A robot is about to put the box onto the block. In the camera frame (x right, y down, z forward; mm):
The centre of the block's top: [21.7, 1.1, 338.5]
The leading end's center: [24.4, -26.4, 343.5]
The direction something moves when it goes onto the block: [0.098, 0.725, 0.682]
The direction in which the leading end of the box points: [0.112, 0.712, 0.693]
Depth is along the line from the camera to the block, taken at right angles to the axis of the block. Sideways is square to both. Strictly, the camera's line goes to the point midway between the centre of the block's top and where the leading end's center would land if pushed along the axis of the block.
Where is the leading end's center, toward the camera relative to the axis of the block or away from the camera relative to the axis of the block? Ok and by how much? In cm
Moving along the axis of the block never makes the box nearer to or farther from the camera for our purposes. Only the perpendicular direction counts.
away, 2.25 cm
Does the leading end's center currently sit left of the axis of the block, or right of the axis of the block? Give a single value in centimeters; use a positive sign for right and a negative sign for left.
+0.42
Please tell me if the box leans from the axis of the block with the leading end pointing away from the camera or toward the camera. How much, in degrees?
away, 1°
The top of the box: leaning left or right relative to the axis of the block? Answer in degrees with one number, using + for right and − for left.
-1
